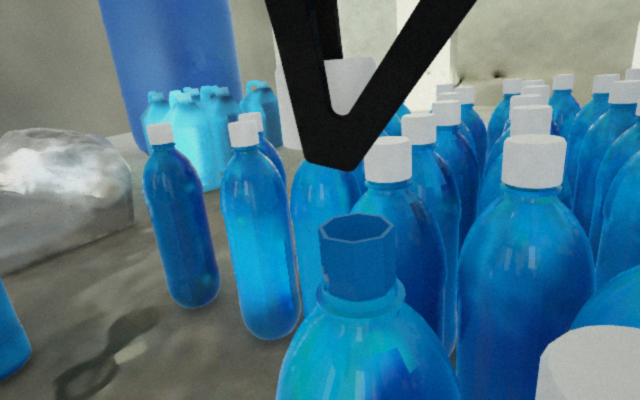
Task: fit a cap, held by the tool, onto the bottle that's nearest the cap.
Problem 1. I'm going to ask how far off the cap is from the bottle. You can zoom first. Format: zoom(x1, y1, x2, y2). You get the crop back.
zoom(180, 20, 490, 330)
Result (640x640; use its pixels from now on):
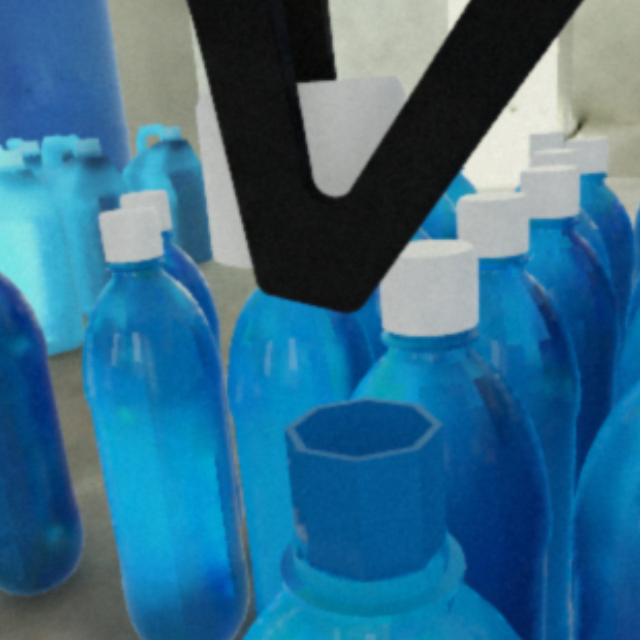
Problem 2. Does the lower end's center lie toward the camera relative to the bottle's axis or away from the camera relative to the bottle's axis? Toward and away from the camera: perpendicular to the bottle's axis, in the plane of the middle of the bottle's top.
Away
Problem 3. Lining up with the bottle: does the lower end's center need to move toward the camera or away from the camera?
Toward
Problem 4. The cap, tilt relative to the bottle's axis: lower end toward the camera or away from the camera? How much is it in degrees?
0 degrees
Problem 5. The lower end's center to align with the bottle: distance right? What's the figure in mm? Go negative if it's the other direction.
6.0
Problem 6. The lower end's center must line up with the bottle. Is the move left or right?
Right
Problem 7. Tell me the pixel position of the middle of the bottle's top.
(362, 426)
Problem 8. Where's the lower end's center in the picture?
(310, 247)
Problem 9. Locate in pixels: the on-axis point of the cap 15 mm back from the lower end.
(303, 148)
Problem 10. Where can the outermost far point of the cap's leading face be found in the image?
(311, 230)
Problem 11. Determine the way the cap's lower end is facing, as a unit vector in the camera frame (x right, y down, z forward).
[0.08, 0.94, 0.33]
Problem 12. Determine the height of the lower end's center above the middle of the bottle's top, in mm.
28.6
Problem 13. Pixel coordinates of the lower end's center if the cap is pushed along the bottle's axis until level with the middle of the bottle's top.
(324, 415)
